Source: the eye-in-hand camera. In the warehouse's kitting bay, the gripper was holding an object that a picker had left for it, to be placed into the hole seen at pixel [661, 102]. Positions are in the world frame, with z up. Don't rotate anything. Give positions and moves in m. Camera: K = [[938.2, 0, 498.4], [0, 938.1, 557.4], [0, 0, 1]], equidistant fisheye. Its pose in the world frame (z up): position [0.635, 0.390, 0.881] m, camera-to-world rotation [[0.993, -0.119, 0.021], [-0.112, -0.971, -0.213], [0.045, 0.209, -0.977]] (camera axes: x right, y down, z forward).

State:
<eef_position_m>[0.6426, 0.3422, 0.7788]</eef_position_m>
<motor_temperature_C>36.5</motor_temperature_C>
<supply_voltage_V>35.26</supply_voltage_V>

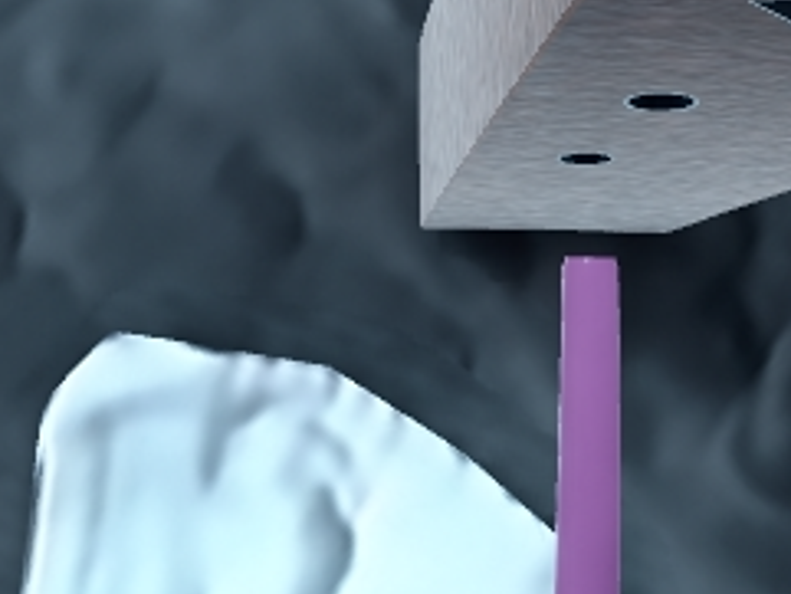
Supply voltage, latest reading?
35.26 V
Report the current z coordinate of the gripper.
0.7788
